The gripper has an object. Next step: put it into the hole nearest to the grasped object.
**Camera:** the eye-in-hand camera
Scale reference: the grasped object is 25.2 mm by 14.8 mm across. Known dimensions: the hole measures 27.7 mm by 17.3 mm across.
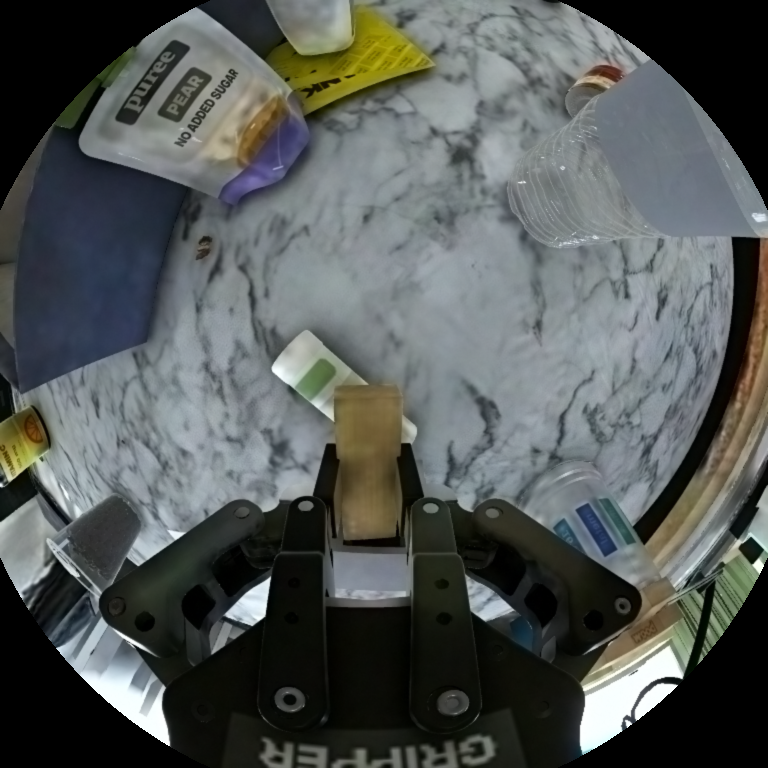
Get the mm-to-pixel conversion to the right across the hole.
2.0
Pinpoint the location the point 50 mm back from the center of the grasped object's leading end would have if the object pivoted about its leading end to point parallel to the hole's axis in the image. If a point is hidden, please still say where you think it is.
(366, 446)
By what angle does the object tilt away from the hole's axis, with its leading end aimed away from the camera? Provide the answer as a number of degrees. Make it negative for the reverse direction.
-0.1
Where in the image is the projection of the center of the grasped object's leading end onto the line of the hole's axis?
(374, 528)
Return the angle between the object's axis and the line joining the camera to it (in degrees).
42.3°
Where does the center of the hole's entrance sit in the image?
(374, 532)
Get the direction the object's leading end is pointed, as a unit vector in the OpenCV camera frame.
[-0.02, 0.94, 0.33]
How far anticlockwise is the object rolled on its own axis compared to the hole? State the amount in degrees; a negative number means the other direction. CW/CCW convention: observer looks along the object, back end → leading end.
8.7
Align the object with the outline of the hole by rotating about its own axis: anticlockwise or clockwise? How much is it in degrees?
clockwise, 8.7°
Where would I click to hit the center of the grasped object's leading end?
(368, 528)
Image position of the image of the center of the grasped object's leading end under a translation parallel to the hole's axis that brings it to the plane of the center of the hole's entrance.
(368, 532)
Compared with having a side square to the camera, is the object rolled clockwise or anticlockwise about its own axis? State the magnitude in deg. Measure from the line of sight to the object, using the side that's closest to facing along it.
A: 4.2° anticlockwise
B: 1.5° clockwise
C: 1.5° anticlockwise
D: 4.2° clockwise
A
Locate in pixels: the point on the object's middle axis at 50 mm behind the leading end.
(367, 446)
